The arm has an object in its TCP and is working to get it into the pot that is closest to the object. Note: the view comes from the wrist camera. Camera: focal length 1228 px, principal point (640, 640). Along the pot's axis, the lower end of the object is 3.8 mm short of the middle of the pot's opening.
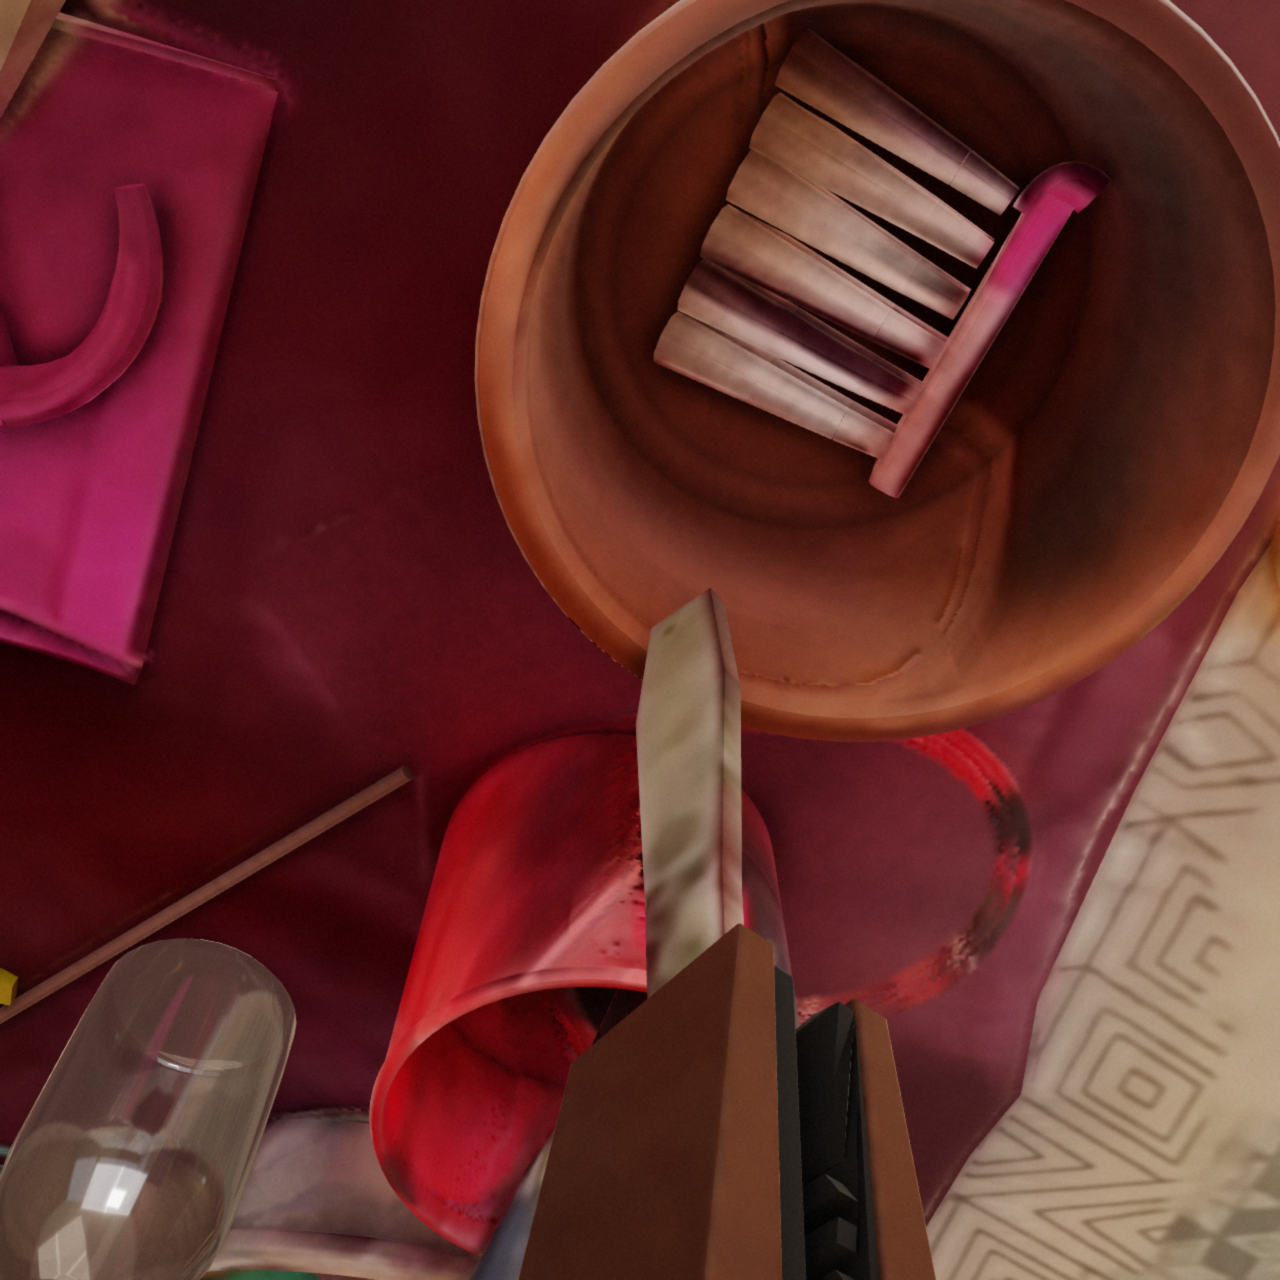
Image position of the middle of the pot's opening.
(886, 401)
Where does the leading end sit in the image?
(687, 615)
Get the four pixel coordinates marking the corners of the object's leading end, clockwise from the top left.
(650, 628), (710, 586), (724, 601), (664, 643)
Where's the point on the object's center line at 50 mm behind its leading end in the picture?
(692, 798)
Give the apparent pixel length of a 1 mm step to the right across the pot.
6.7
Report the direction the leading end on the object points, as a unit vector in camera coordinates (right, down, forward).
[0.02, -0.49, 0.87]
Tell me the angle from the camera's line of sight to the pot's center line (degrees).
21 degrees
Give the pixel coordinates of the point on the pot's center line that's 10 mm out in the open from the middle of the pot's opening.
(897, 422)
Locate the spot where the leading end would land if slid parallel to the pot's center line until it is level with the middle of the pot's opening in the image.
(686, 604)
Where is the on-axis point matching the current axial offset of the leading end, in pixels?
(890, 409)
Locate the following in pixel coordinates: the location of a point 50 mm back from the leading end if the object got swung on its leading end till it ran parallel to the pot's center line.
(696, 795)
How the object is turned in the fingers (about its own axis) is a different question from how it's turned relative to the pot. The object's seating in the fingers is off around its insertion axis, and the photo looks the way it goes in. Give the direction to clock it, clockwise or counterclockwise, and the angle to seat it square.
counterclockwise, 12°
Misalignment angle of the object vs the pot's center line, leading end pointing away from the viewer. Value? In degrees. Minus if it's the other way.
0
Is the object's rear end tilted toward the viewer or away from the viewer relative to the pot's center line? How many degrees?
0 degrees
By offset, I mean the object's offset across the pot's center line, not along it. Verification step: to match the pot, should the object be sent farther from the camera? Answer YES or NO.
NO
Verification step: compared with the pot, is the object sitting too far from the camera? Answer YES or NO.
YES
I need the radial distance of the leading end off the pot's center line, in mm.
46.4 mm
